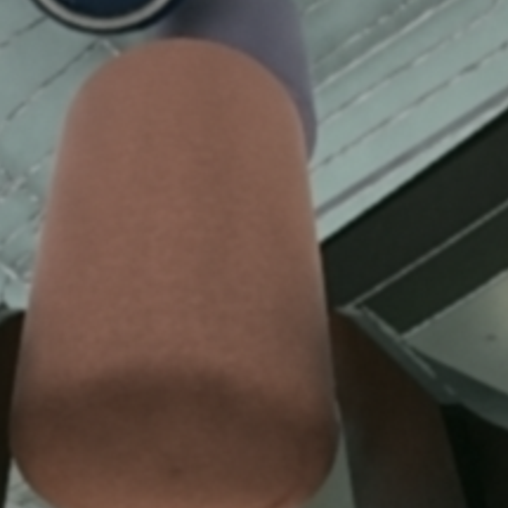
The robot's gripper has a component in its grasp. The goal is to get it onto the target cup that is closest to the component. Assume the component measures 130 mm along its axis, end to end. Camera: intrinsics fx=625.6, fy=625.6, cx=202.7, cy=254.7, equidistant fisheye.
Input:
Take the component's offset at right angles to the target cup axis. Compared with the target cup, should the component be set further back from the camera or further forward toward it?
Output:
Further back

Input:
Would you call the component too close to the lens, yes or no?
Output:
Yes

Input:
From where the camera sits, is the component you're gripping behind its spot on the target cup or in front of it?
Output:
In front

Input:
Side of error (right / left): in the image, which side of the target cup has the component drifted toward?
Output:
Left

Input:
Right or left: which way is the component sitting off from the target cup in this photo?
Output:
left

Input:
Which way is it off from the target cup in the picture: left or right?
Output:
Left
